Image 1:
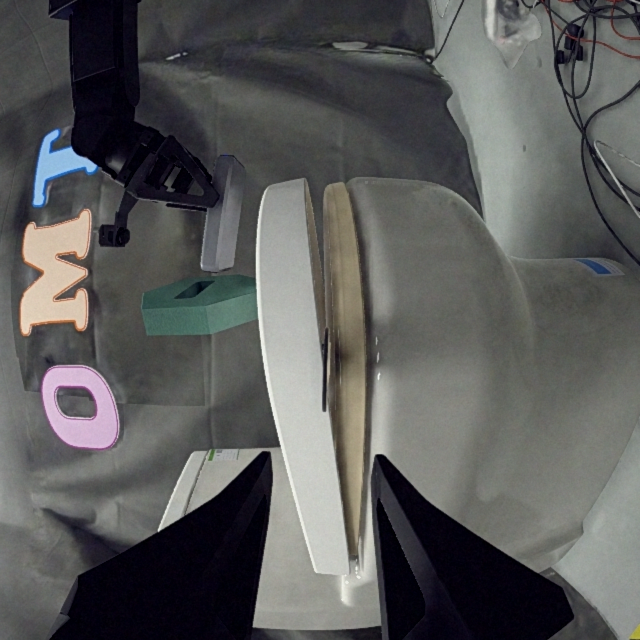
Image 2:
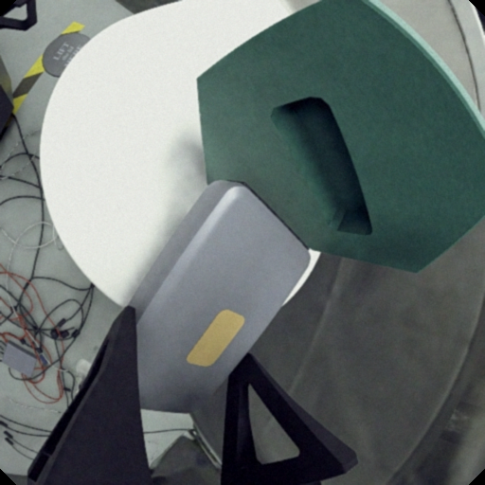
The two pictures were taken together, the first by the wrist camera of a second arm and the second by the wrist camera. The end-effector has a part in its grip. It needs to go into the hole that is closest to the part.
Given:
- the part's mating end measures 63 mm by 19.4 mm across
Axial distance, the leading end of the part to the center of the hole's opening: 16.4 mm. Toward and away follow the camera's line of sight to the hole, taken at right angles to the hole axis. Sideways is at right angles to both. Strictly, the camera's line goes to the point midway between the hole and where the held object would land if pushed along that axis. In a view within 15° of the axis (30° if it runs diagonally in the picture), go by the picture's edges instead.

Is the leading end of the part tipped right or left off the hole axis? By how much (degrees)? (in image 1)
13.2 degrees left

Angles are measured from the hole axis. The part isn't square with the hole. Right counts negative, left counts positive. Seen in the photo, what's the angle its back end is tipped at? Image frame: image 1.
-13.2°

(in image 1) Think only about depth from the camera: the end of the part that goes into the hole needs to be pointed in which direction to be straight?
Away from the camera

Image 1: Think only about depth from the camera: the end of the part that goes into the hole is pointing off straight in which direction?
Toward the camera
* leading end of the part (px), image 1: (217, 270)
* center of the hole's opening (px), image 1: (195, 288)
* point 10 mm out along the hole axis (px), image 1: (194, 279)
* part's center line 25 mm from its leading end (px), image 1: (220, 247)
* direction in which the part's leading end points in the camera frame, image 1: [-0.15, 0.97, 0.22]
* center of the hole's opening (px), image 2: (330, 178)
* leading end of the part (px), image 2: (273, 217)
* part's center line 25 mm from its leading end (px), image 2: (242, 262)
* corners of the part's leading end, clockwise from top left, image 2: (226, 178), (244, 180), (311, 250), (292, 241)
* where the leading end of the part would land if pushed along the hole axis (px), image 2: (290, 192)
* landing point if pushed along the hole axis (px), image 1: (219, 285)

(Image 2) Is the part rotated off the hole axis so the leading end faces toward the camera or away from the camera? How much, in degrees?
13.7 degrees toward

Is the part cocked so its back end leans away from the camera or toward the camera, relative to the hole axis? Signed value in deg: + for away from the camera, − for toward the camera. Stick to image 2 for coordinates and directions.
13.7
